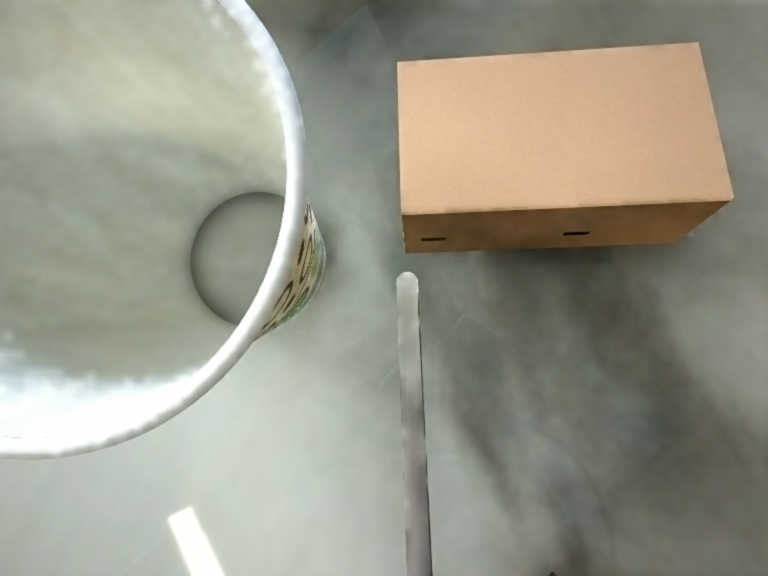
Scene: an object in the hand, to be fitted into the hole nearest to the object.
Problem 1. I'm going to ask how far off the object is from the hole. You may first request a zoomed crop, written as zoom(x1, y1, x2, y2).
zoom(310, 190, 490, 370)
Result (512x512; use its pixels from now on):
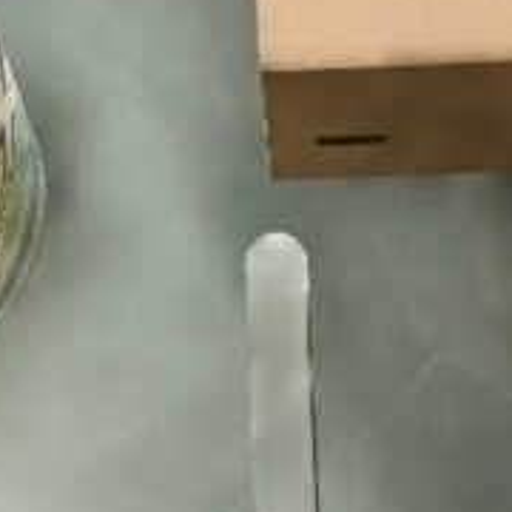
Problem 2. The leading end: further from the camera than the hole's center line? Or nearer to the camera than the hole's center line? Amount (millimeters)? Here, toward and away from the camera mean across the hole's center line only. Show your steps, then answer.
Leading end at (274, 234), hole at (350, 140)
Gap along the axis ≈ 9.9 mm
Pushed straight in, it lands at (272, 144)
Its miss has a component of 0.4 px further from the camera
Scale that way ≈ 3.53 px/mm
Offset = 0.4 / 3.53 = 0.1 mm
Answer: further, 0.1 mm
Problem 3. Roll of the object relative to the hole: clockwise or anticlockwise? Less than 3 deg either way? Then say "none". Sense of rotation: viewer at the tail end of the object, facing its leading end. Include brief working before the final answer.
Across its leading end, its midline runs from (249, 237) to (300, 230)
Matched to the hole, that would run from (248, 235) to (301, 232)
So it's rolled about 16° anticlockwise
Answer: anticlockwise
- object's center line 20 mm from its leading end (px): (283, 425)
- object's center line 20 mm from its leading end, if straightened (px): (280, 426)
